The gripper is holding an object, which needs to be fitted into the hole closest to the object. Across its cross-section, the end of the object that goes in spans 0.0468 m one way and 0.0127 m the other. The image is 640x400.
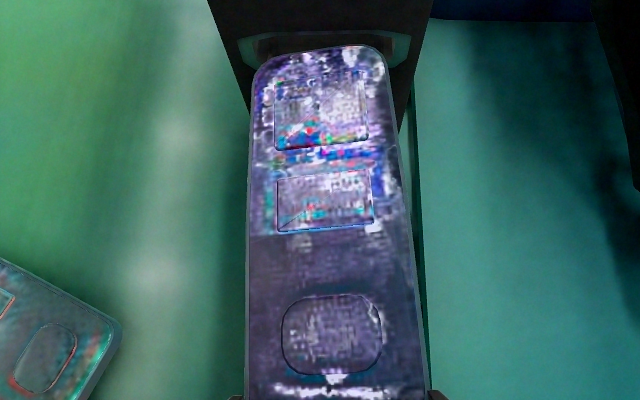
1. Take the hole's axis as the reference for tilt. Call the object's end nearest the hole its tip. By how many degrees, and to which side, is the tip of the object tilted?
3.3° to the left
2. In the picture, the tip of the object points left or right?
left
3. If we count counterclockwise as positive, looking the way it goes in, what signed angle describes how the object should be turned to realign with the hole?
-6.5°
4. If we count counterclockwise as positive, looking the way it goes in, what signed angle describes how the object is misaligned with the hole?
6.5°
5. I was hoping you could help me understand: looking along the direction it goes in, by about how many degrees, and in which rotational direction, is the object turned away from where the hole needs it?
6.5° counterclockwise
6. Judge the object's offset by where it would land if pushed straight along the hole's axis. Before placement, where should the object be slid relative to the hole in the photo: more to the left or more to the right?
It should be slid more to the right.
